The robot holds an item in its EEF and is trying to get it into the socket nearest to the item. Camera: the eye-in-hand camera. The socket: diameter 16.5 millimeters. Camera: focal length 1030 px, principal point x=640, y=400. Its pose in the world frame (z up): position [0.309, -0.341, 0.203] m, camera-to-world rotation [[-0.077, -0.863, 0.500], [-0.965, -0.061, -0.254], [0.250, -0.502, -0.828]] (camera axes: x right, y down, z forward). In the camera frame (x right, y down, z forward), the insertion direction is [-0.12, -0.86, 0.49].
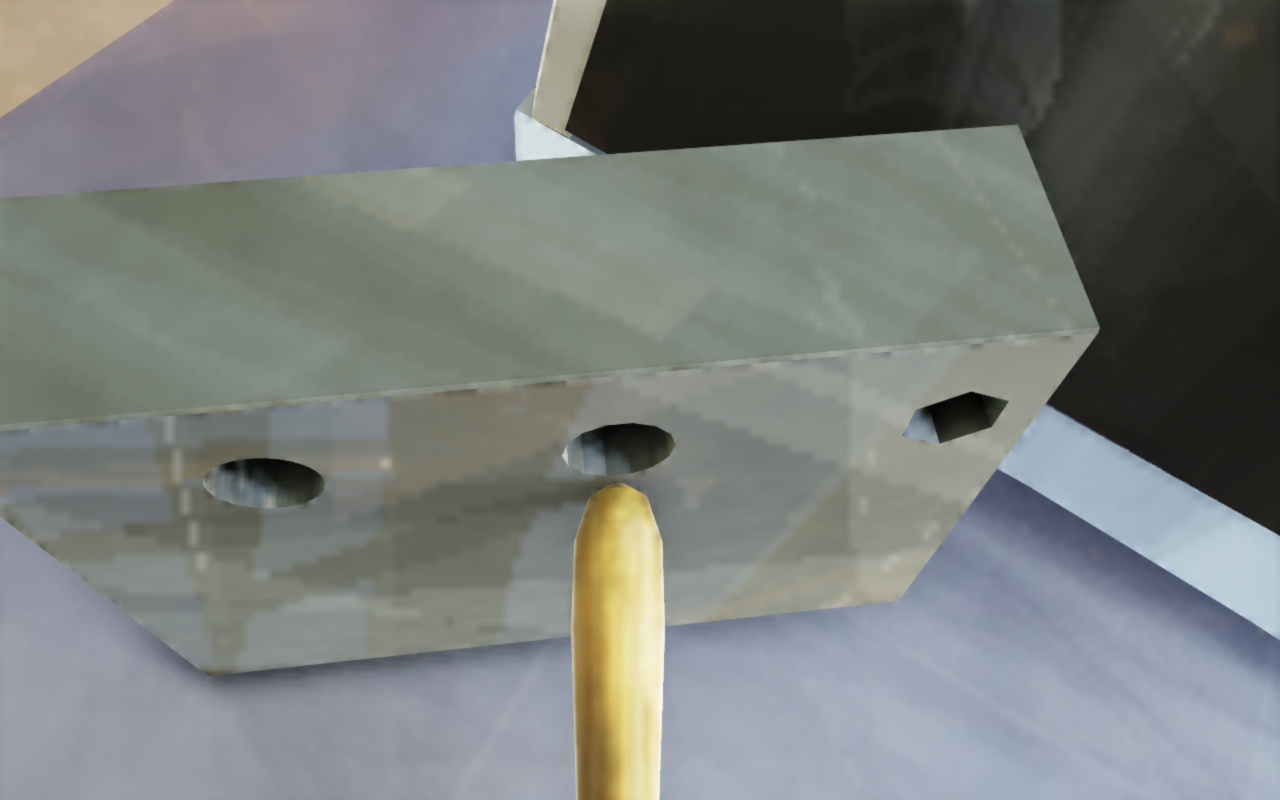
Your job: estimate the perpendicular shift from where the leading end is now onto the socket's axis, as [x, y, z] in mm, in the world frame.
[-0.1, 2.2, 9.9]
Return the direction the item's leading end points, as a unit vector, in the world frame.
[1.00, -0.07, 0.01]
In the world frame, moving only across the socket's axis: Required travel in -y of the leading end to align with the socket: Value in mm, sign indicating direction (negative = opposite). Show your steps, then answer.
Move right ≈ 0.8 mm, along [0.04, -0.96, 0.28]
Move away from the camera ≈ -10.1 mm, along [0.01, -0.28, -0.96]
y: 0.8 × -0.96 + -10.1 × -0.28 = 2.1 mm
Answer: -2.1
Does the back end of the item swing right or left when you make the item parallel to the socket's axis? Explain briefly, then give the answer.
Leading end at x=618, y=487
30 mm back along its center line: x=617, y=684
If it were straight, that would be at x=641, y=683
The difference has a component of 23.6 px left
At about 7.22 px/mm, that's 23.6 / 7.22 = 3.3 mm
Its back end leans asin(3.3 / 30) = 6° that way, so its leading end points right
Answer: Right
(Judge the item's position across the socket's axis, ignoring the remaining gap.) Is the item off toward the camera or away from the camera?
away from the camera
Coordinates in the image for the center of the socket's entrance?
x=619, y=450
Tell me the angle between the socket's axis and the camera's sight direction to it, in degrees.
63
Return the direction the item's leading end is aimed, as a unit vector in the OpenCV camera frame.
[-0.01, -0.86, 0.50]
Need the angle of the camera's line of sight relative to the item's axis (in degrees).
65
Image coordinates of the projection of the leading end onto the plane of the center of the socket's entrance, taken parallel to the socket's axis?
x=617, y=480
